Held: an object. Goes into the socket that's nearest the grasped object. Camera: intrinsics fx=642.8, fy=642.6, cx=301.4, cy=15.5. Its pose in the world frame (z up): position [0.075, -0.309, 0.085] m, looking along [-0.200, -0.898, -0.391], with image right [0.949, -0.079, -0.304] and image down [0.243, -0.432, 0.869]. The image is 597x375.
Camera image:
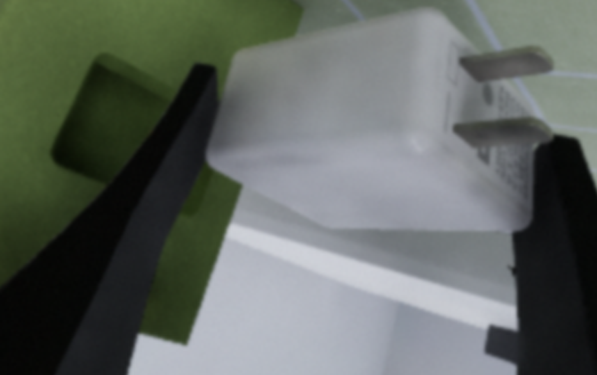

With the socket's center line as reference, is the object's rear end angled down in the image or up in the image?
Up

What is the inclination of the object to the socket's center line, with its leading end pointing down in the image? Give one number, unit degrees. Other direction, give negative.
8

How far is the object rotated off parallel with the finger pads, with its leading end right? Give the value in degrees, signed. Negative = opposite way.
-48

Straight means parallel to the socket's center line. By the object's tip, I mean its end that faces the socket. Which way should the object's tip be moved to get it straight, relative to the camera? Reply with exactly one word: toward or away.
away

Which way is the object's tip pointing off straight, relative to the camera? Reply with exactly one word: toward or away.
toward

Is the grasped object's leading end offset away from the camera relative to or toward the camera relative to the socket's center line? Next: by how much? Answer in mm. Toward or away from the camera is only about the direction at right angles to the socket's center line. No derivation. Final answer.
13.1 mm away

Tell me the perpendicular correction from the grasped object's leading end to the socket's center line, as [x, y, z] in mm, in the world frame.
[-7.5, 9.3, 5.7]

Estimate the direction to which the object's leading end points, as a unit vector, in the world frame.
[-0.79, -0.59, 0.15]

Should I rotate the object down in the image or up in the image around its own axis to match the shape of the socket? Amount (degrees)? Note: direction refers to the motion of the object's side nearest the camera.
1° down

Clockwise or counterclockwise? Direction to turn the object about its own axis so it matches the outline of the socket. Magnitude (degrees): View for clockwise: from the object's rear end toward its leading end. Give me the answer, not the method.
1° counterclockwise

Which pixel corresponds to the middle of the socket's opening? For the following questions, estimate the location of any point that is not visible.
[149, 137]

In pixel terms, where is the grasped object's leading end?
[279, 142]

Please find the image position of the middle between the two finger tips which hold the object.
[372, 125]

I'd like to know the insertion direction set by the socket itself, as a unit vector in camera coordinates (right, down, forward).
[-0.69, 0.08, 0.72]

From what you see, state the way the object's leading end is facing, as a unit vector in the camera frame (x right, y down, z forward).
[-0.75, 0.19, 0.63]

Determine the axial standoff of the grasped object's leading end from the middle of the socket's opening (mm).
36.1

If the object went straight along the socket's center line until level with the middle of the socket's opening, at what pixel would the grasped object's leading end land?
[192, 134]
